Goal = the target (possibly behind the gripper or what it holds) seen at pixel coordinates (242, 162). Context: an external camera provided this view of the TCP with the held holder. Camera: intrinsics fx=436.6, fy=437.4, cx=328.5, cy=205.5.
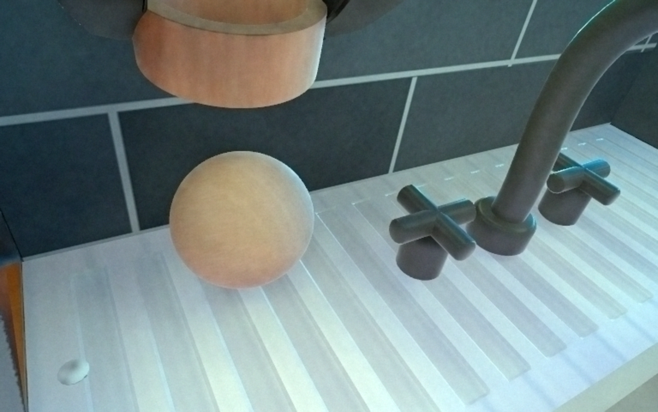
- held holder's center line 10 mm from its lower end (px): [231, 15]
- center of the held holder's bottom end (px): [230, 58]
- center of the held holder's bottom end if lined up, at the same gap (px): [243, 61]
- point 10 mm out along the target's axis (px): [242, 130]
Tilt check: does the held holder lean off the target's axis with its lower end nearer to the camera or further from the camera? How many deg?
further, 7 deg
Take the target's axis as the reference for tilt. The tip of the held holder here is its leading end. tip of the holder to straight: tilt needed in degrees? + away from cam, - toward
-7°
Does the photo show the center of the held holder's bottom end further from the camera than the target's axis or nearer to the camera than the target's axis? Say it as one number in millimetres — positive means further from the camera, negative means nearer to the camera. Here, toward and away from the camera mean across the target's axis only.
1.1
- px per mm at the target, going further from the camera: 2.0
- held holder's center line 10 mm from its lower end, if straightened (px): [229, 13]
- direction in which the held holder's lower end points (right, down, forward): [-0.17, 0.70, 0.70]
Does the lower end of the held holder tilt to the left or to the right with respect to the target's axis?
left
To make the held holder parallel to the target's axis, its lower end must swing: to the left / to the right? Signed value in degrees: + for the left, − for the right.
-2
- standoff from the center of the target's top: 28.1 mm
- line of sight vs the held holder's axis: 62 deg
